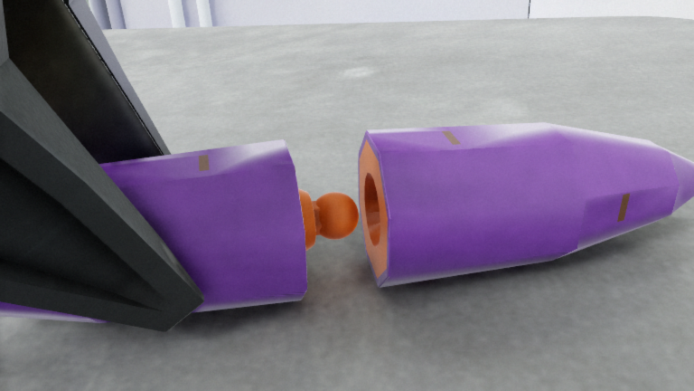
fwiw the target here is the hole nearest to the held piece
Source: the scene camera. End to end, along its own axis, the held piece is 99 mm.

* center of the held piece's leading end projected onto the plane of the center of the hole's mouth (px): x=372, y=211
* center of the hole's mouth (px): x=372, y=209
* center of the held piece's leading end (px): x=358, y=212
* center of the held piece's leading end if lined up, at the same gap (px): x=357, y=211
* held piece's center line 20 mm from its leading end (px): x=271, y=223
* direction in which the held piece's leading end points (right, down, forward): [0.97, -0.11, 0.20]
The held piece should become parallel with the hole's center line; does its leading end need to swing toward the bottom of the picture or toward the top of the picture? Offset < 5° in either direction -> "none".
none
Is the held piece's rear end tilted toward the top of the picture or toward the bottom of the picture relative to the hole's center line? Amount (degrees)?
1° down
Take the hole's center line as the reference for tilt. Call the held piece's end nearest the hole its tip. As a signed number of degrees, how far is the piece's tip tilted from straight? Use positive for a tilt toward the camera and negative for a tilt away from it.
-3°
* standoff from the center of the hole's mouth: 3.4 mm
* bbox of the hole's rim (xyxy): [365, 174, 380, 245]
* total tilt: 3°
